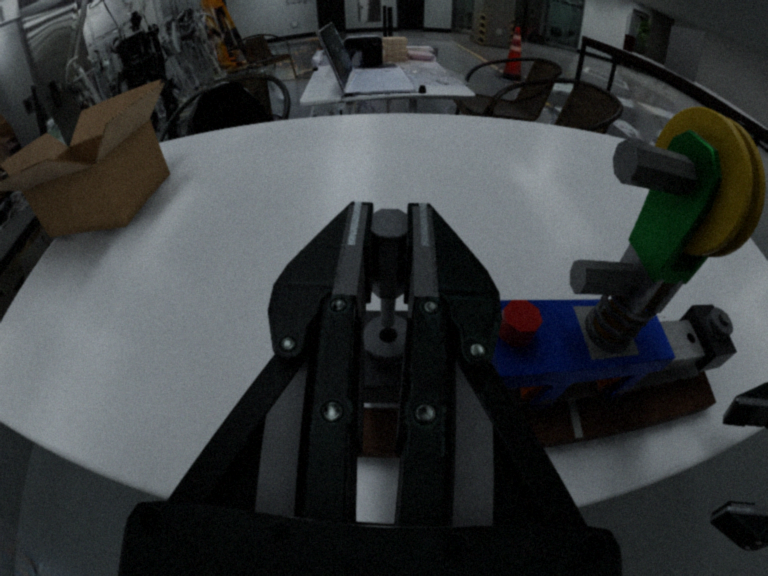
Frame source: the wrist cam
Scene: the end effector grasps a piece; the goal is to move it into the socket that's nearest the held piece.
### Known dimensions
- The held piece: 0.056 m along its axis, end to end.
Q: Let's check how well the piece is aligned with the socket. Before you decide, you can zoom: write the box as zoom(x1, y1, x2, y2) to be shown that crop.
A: zoom(330, 260, 440, 370)
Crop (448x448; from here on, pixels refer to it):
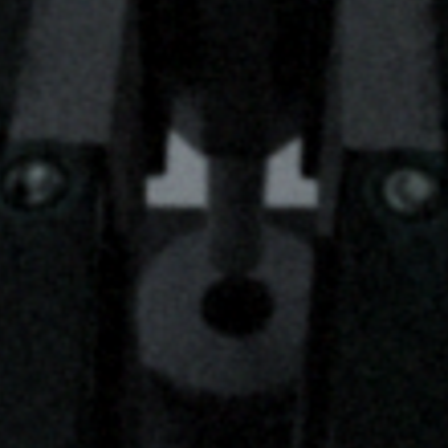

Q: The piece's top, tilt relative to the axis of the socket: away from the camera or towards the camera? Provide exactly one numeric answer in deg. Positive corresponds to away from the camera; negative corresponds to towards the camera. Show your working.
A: If it were straight, the piece would be seen about 35° from end-on
It's seen about 34° from end-on
Its top leans 35 - 34 = 1° towards the camera, so its leading end points away from the camera
=> -1

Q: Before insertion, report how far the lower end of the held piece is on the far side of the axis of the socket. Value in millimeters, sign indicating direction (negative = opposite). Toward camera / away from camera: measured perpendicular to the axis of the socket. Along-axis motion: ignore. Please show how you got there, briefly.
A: Leading end at (234, 257), socket at (237, 306)
Gap along the axis ≈ 12.6 mm
Pushed straight in, it lands at (235, 320)
Its miss has a component of 14.9 px towards the camera
Scale that way ≈ 7.32 px/mm
Offset = 14.9 / 7.32 = 2.0 mm
=> -2.0

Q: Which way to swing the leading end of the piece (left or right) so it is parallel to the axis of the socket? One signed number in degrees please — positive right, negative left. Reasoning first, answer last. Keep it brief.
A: Leading end at (234, 257)
30 mm back along its center line: (238, 71)
If it were straight, that would be at (230, 64)
The difference has a component of 7.7 px right
At about 11.18 px/mm, that's 7.7 / 11.18 = 0.7 mm
Its top leans asin(0.7 / 30) = 1° that way, so its leading end points left
=> 1

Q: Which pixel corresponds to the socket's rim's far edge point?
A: (236, 279)

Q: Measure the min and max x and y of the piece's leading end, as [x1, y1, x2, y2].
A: [206, 234, 262, 280]

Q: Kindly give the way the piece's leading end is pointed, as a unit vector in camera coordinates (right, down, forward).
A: [0.00, 0.64, 0.77]

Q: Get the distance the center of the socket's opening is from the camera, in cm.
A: 15.8 cm

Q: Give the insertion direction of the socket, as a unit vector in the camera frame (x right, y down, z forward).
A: [0.02, 0.66, 0.75]
